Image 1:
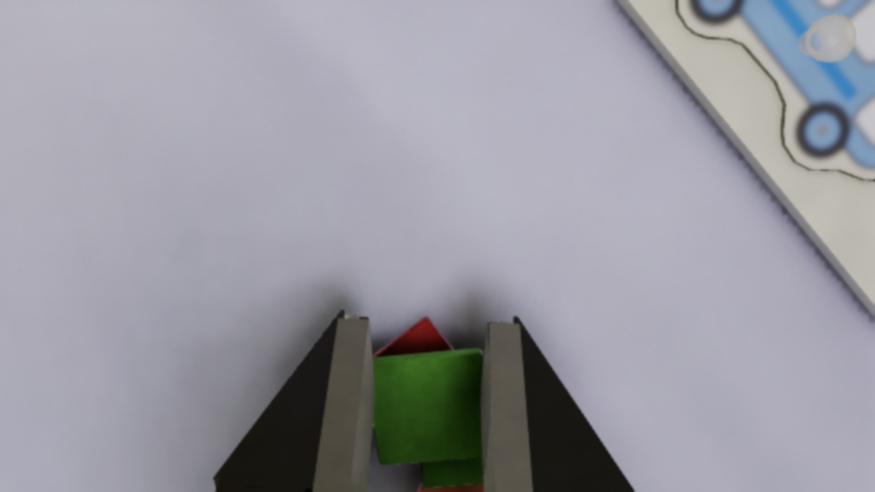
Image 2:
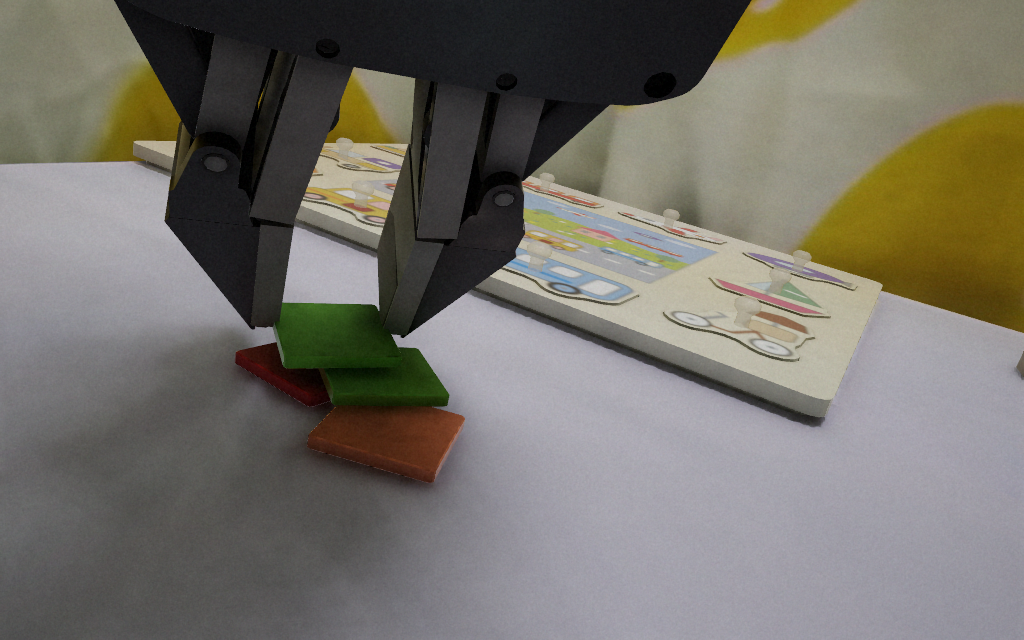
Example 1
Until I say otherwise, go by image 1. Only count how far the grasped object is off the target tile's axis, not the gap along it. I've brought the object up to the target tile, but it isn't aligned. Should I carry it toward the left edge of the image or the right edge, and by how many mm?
The right edge, 9.4 mm
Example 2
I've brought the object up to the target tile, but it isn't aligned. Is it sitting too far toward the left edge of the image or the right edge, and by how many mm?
The left edge, 9.4 mm
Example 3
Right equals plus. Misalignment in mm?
-9.4 mm
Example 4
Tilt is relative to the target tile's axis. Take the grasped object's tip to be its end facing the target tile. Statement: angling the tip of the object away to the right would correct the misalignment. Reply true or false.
false
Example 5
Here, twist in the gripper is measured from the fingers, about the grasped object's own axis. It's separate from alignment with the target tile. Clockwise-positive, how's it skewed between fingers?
-7°
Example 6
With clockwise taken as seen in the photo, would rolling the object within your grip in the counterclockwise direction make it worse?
Yes
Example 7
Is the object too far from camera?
No
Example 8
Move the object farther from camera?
Yes
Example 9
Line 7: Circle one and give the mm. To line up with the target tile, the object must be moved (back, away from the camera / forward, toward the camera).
Back, away from the camera, 9.2 mm
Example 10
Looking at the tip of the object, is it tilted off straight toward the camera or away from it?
Toward
